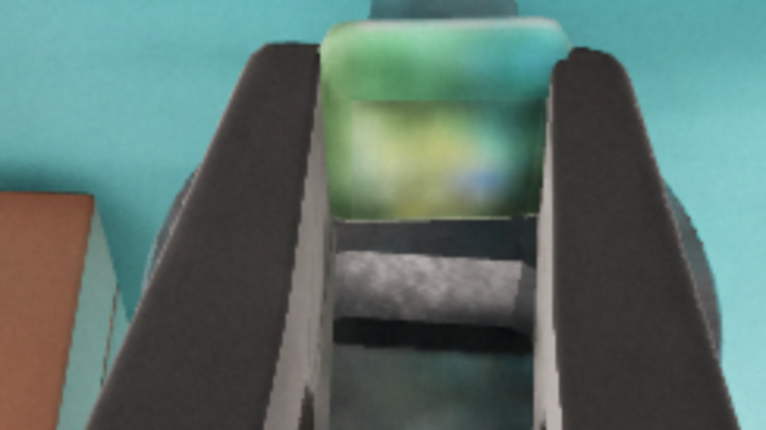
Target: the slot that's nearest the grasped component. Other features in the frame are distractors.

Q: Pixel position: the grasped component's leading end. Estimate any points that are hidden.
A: [436, 195]

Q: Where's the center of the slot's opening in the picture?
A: [432, 302]

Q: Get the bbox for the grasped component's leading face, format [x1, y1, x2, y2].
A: [320, 158, 552, 234]

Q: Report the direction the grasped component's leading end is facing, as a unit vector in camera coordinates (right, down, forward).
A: [-0.02, 0.60, 0.80]

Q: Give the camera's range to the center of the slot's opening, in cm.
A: 11.2 cm

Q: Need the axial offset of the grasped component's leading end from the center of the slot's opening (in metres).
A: 0.0134 m

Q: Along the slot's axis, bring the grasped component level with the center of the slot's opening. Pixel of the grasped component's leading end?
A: [422, 315]

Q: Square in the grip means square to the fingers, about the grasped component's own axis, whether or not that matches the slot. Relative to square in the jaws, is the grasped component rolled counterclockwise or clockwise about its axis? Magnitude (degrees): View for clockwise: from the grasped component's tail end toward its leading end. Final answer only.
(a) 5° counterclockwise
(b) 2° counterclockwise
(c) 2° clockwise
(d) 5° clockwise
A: a

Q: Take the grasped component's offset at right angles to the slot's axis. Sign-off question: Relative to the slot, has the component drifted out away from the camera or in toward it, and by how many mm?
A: In toward the camera, 0.9 mm

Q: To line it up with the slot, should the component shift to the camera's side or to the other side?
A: the other side

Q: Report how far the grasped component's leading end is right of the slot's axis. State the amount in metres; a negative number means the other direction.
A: -0.0005

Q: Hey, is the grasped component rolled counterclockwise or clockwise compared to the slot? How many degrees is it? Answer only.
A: counterclockwise, 5°

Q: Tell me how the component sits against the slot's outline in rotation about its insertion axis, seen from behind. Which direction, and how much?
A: Counterclockwise, 5 degrees

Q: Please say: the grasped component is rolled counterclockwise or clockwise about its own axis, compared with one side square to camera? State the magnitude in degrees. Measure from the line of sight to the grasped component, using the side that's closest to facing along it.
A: counterclockwise, 7°
